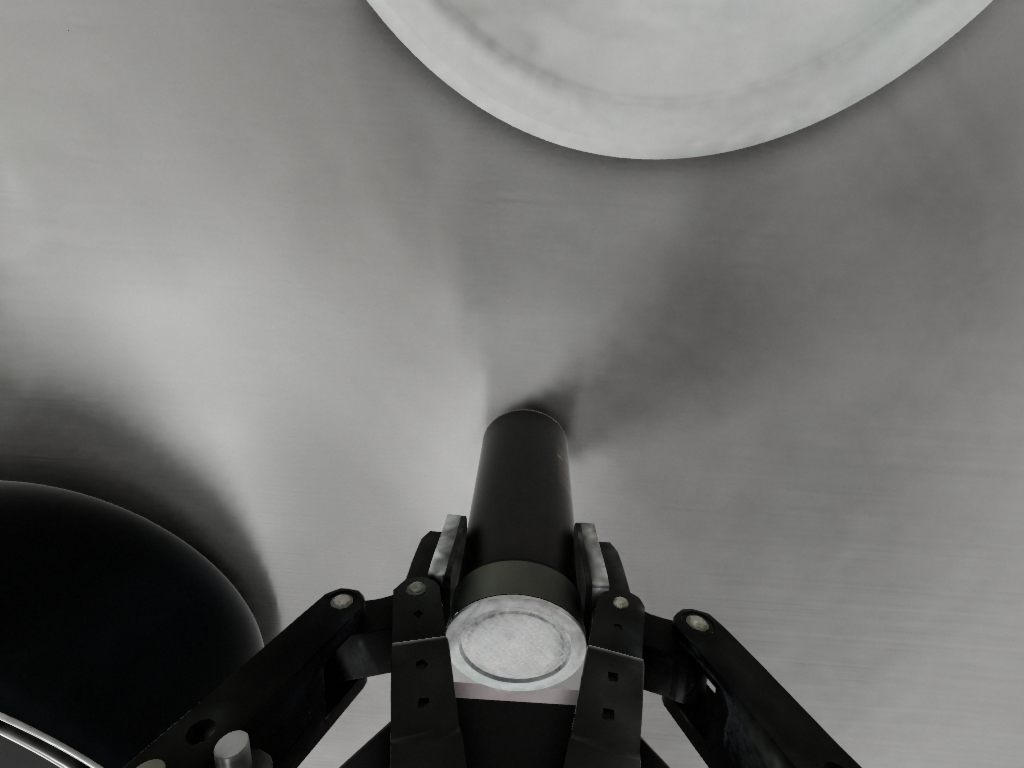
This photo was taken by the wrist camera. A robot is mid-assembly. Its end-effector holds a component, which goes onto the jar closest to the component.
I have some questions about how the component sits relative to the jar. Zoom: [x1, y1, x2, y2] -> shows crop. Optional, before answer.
[410, 480, 620, 690]
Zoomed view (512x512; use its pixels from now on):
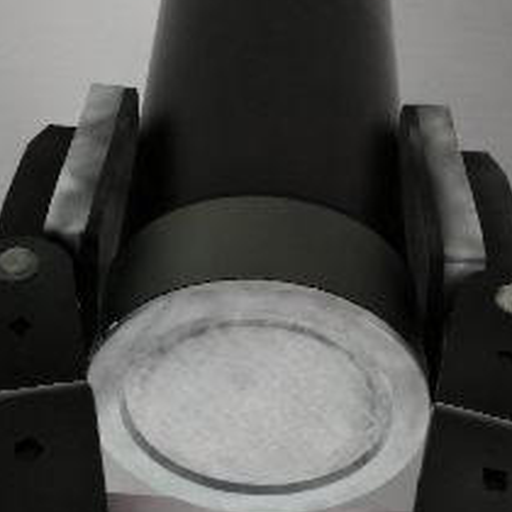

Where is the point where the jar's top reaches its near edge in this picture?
(268, 189)

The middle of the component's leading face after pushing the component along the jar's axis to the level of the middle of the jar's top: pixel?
(261, 284)

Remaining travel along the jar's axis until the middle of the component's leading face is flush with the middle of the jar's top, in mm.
4.5 mm

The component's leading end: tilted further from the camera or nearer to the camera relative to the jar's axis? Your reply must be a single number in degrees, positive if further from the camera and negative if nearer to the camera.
+1

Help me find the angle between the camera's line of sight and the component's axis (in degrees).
51 degrees

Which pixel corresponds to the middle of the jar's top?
(263, 302)

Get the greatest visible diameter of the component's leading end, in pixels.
321 px

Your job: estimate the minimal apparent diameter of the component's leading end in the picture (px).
222 px

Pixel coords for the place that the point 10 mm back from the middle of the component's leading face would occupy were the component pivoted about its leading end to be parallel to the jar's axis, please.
(256, 387)

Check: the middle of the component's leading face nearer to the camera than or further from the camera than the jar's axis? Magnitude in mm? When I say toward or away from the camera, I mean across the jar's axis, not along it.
Nearer, 3.5 mm

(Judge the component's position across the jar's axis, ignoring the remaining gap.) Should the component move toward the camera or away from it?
away

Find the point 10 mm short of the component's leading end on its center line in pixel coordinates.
(257, 386)

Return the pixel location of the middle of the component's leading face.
(260, 314)

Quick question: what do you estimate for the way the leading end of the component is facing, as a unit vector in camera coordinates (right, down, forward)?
[0.05, -0.45, 0.89]

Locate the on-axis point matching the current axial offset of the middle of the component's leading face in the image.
(262, 333)
